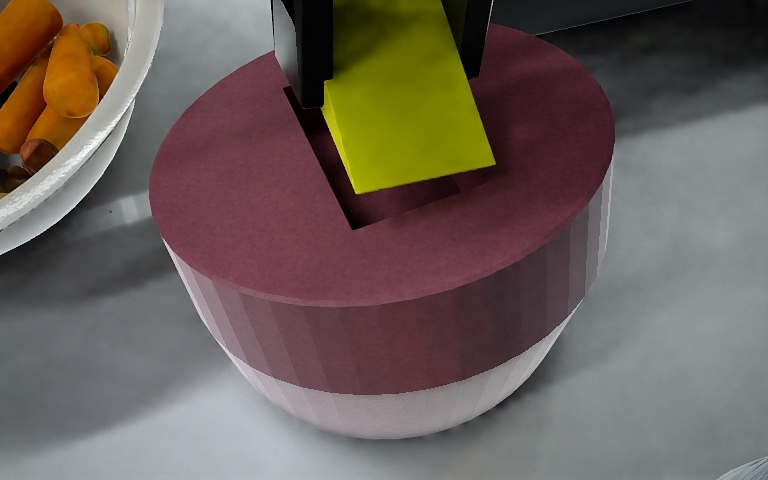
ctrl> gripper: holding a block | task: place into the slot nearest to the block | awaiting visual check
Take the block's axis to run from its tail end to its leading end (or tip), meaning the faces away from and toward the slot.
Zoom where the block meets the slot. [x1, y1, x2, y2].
[180, 0, 570, 390]
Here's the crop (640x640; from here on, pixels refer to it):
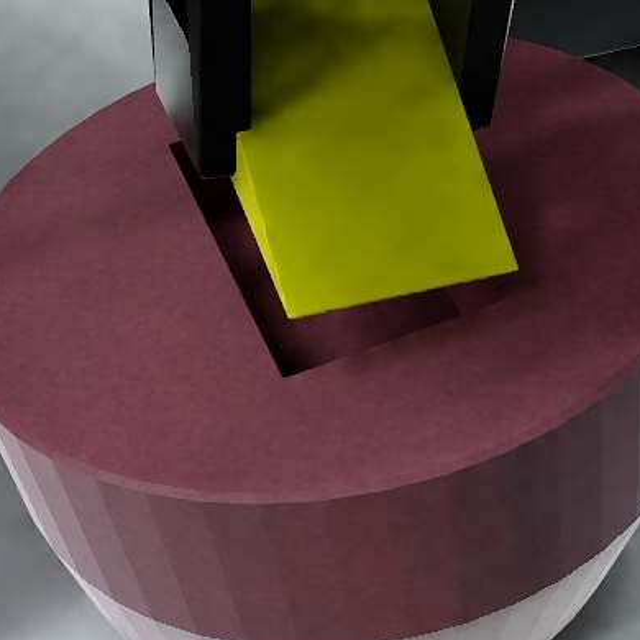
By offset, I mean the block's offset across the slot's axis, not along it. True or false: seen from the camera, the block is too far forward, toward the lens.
True
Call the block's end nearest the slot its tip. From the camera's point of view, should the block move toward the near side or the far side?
Toward the far side.
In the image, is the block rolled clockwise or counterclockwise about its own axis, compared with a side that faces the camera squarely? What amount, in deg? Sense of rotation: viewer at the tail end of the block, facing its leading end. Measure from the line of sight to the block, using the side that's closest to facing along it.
counterclockwise, 20°
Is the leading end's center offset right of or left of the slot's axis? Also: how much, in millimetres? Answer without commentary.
right, 3.1 mm
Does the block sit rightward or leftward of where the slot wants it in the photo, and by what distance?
Rightward, 3.1 mm
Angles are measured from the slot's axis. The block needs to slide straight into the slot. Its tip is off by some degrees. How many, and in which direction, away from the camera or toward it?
8 degrees, away from the camera.
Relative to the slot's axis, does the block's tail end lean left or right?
right
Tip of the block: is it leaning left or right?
Left.
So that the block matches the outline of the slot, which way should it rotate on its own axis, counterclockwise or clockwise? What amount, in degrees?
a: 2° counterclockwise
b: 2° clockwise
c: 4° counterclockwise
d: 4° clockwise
a
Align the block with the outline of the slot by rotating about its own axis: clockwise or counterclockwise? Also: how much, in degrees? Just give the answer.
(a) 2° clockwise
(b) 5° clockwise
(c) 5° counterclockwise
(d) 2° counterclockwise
d
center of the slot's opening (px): (319, 213)
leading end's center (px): (329, 140)
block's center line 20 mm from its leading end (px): (335, 11)
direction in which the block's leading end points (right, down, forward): [-0.04, 0.64, 0.77]
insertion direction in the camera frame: [0.15, 0.72, 0.68]
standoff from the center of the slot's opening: 12.7 mm
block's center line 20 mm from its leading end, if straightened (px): (304, 3)
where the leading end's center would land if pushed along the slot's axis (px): (342, 217)
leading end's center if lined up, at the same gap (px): (305, 137)
